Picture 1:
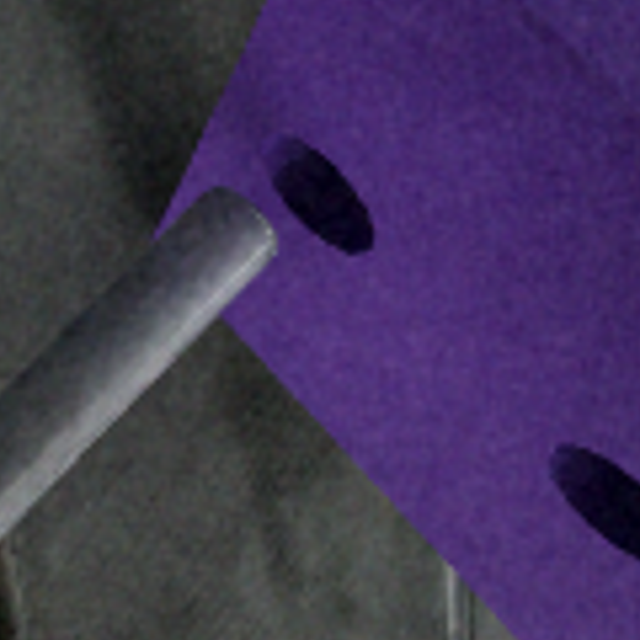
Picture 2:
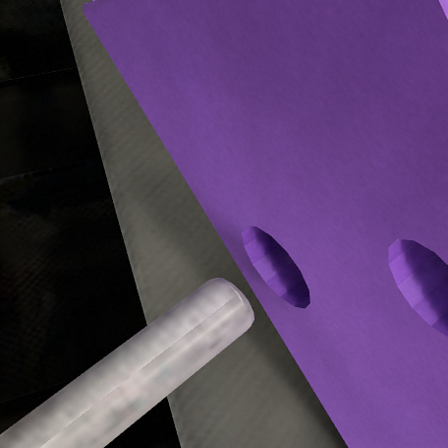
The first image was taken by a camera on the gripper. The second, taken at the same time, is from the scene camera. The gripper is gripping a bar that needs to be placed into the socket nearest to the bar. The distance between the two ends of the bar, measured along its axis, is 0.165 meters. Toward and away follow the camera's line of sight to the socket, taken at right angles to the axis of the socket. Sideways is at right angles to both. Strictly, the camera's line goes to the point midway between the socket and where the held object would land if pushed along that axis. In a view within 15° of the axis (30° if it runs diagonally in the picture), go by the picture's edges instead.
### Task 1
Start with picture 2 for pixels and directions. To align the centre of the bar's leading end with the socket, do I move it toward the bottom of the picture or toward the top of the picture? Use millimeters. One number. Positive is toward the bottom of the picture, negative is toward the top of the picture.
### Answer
0
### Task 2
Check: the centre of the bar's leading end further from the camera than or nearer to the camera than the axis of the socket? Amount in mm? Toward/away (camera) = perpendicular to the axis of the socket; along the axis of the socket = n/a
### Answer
Further, 3 mm
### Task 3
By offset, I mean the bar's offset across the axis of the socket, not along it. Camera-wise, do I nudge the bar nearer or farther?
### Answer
nearer
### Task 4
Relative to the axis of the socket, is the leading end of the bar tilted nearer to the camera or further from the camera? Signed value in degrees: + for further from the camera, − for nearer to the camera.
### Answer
4.5
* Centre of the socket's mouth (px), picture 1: [316, 194]
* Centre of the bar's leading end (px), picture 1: [247, 214]
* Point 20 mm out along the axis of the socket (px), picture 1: [165, 324]
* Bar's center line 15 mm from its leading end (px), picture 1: [143, 320]
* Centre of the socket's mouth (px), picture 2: [275, 267]
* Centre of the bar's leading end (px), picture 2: [236, 298]
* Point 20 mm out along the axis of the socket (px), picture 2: [151, 358]
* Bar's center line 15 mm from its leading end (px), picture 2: [144, 369]
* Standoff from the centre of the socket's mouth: 6 mm
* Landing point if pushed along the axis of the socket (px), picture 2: [270, 273]
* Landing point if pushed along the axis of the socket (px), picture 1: [291, 177]
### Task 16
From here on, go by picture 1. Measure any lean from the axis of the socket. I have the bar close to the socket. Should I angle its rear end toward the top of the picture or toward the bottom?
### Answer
Top
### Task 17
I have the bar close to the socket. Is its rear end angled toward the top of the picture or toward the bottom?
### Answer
Bottom
